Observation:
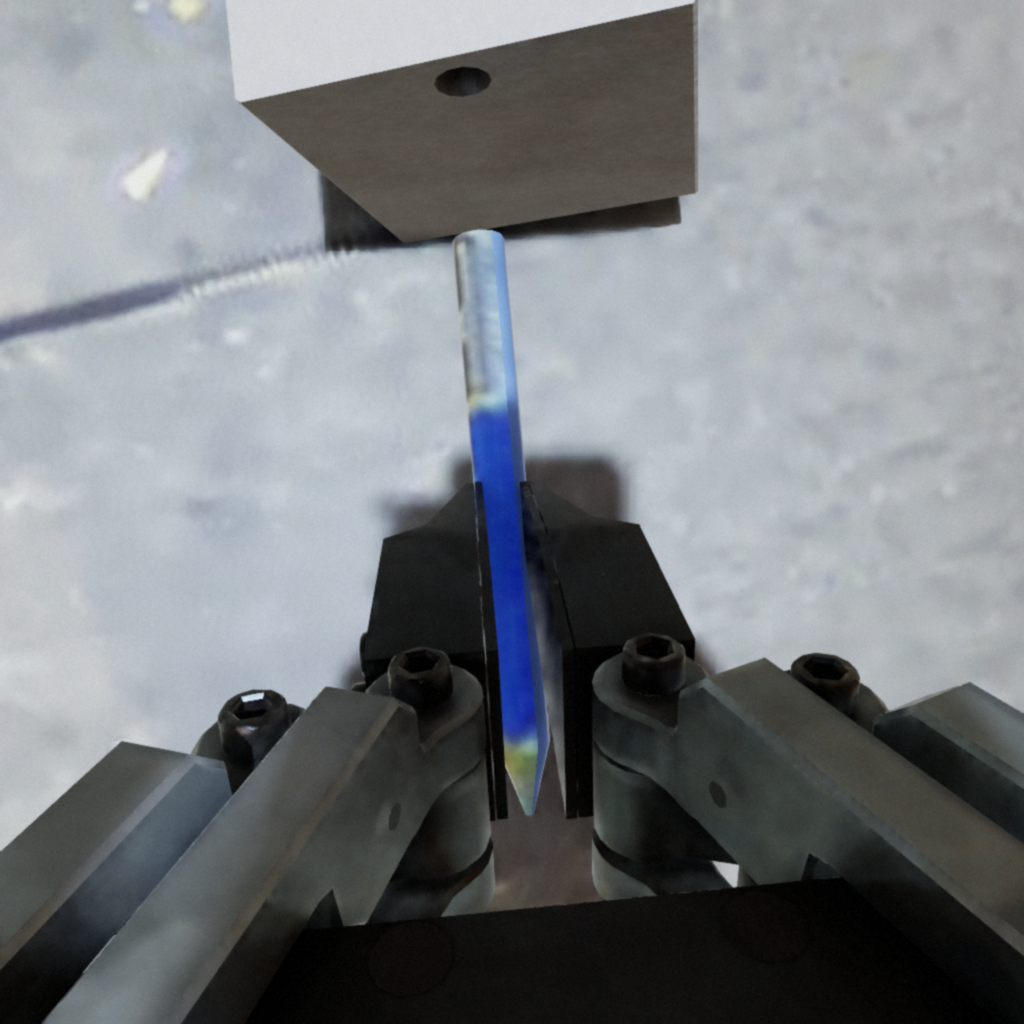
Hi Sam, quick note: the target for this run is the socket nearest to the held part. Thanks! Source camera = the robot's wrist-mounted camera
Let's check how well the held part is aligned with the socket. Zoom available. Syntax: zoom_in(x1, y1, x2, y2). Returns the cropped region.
zoom_in(290, 10, 720, 440)
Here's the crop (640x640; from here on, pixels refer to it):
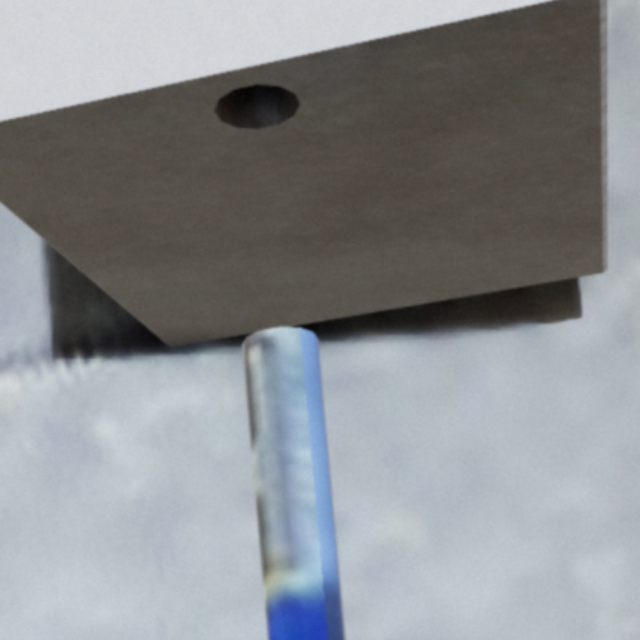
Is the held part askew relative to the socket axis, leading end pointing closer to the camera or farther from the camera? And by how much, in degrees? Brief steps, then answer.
Leading end at (280, 342)
30 mm back along its center line: (304, 613)
If it were straight, that would be at (306, 616)
The difference has a component of 2.0 px closer to the camera
At about 0.98 px/mm, that's 2.0 / 0.98 = 2.0 mm
Its tail end leans asin(2.0 / 30) = 4° that way, so its leading end points farther from the camera
Final answer: farther, 4 deg
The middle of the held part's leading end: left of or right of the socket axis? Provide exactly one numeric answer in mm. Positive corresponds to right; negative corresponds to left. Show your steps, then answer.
Leading end at (280, 342), socket at (257, 107)
Gap along the axis ≈ 24.8 mm
Pushed straight in, it lands at (258, 115)
Its miss has a component of 0.4 px right
Scale that way ≈ 9.23 px/mm
Offset = 0.4 / 9.23 = 0.0 mm
Final answer: 0.0
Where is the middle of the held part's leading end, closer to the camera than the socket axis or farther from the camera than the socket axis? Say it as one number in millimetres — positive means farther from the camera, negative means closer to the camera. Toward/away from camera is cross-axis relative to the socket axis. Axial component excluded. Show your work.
Leading end at (280, 342), socket at (257, 107)
Gap along the axis ≈ 24.8 mm
Pushed straight in, it lands at (258, 115)
Its miss has a component of 8.4 px farther from the camera
Scale that way ≈ 4.69 px/mm
Offset = 8.4 / 4.69 = 1.8 mm
Final answer: 1.8
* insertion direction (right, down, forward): [-0.10, -1.00, 0.00]
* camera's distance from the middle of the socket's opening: 15.2 cm
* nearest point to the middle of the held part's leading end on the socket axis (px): (279, 337)
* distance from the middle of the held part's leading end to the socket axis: 1.8 mm
